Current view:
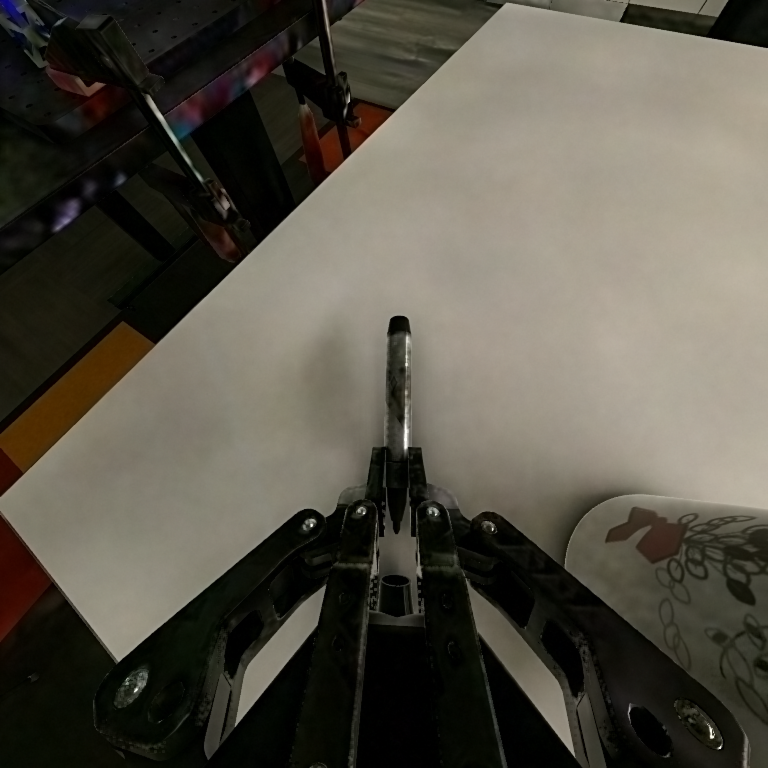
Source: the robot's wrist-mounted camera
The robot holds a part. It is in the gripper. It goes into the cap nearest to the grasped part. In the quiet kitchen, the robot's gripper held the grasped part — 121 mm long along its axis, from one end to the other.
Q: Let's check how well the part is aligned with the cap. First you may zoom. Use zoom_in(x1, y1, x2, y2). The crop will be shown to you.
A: zoom_in(340, 490, 490, 640)
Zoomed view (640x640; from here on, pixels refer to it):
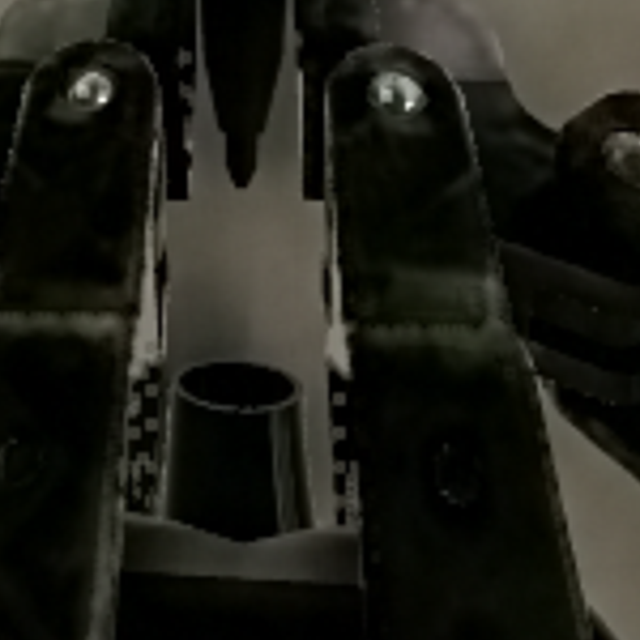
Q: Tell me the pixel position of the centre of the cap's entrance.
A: (236, 384)
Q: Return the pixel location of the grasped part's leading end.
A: (241, 189)
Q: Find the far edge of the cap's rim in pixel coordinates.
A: (237, 363)
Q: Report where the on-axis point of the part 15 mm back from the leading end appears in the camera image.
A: (242, 56)
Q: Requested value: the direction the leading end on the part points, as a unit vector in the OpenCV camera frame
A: [-0.03, 0.98, -0.22]
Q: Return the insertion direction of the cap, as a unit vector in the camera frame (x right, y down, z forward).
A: [-0.04, 0.94, -0.34]
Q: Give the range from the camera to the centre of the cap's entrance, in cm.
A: 16.1 cm
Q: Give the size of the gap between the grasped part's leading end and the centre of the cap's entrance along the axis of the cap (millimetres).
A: 21.1 mm
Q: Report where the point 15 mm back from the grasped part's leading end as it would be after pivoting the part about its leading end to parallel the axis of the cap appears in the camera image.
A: (243, 53)
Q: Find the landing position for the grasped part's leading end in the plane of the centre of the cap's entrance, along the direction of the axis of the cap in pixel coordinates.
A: (236, 399)
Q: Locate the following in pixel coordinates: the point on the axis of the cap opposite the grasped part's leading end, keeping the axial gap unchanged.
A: (241, 181)
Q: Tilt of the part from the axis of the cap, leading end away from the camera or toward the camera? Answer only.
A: away
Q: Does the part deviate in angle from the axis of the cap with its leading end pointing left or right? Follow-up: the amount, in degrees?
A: 0°
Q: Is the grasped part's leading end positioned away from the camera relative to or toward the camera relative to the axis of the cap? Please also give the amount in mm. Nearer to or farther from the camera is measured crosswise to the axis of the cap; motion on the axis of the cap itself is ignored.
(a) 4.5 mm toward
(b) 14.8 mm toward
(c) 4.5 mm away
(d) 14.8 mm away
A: a
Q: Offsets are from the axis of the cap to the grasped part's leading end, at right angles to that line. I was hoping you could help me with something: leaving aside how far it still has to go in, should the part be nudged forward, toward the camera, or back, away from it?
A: back
